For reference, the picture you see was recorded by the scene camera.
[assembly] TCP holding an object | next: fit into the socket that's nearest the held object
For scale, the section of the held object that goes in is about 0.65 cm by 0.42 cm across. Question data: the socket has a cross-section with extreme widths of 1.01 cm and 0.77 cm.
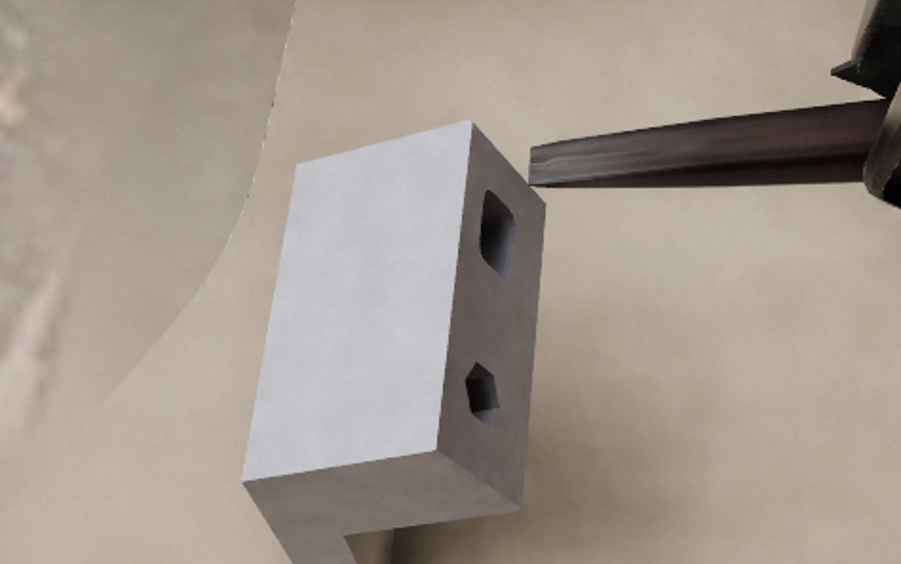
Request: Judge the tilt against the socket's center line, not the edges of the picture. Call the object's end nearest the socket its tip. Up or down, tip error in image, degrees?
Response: Up 9°

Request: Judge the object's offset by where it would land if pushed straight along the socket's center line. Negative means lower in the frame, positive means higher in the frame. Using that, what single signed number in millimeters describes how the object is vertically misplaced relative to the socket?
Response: +7.1 mm

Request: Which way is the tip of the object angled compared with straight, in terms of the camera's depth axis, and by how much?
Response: Toward the camera, 11°

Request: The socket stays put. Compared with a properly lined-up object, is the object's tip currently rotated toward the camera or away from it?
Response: The tip is rotated 11° toward the camera.
